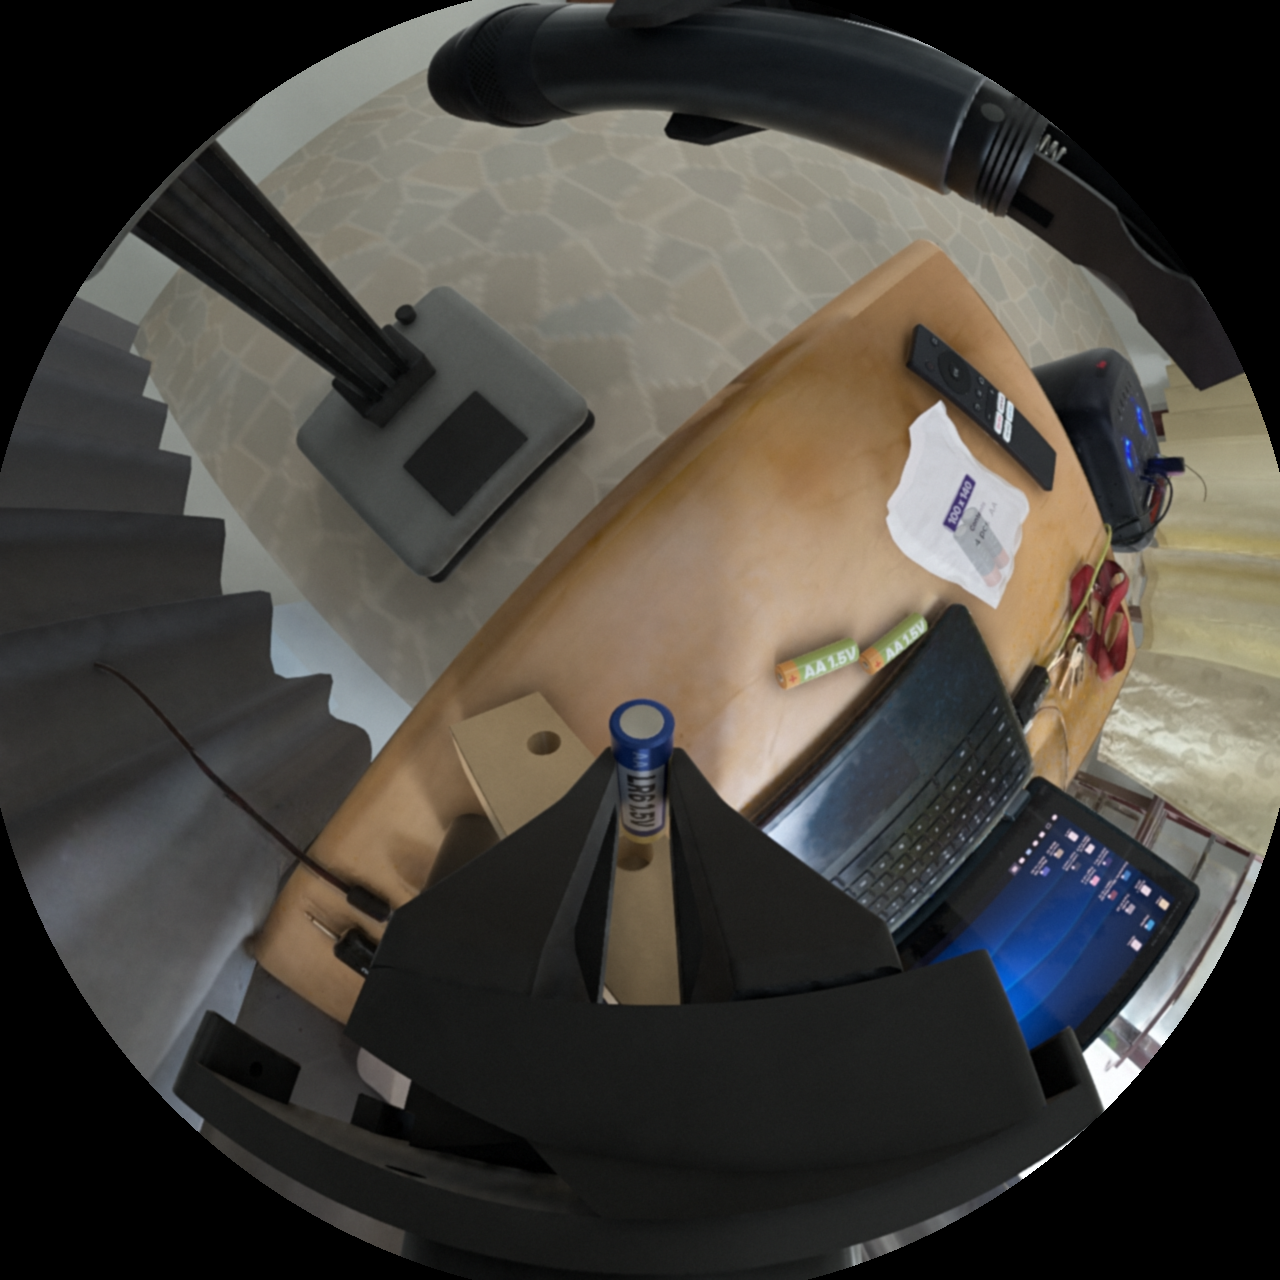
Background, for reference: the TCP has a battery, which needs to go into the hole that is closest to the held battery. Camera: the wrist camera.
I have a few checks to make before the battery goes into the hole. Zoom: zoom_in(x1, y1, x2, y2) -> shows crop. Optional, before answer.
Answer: zoom_in(500, 640, 800, 940)
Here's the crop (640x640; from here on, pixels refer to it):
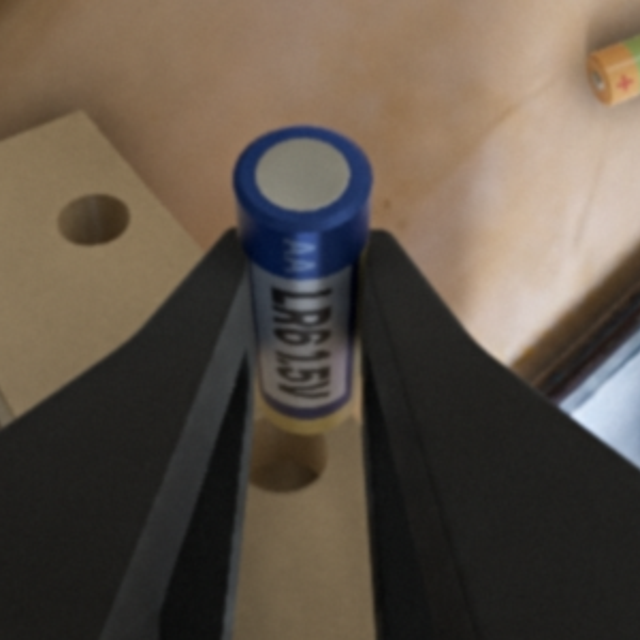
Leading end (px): (307, 392)
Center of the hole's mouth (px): (281, 452)
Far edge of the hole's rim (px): (281, 414)
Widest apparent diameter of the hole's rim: 96 px
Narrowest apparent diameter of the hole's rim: 78 px
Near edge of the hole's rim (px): (281, 492)
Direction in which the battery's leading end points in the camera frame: [0.02, 0.76, 0.65]
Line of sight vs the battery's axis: 26 degrees
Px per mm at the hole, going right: 6.3
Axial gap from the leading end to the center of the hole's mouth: 19.9 mm
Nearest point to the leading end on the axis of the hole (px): (278, 381)
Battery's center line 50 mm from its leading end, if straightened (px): (307, 122)
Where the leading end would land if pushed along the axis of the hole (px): (307, 462)
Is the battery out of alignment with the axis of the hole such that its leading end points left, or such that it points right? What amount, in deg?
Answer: Right, 1 degree
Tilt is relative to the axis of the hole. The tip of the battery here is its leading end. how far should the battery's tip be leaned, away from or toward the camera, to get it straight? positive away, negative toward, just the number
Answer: -9°
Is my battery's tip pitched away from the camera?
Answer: Yes.
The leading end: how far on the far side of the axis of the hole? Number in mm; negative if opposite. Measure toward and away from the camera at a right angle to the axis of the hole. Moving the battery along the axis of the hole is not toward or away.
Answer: -2.1
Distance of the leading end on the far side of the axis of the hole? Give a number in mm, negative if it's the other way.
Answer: -2.1
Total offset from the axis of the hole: 4.5 mm
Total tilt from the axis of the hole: 9 degrees
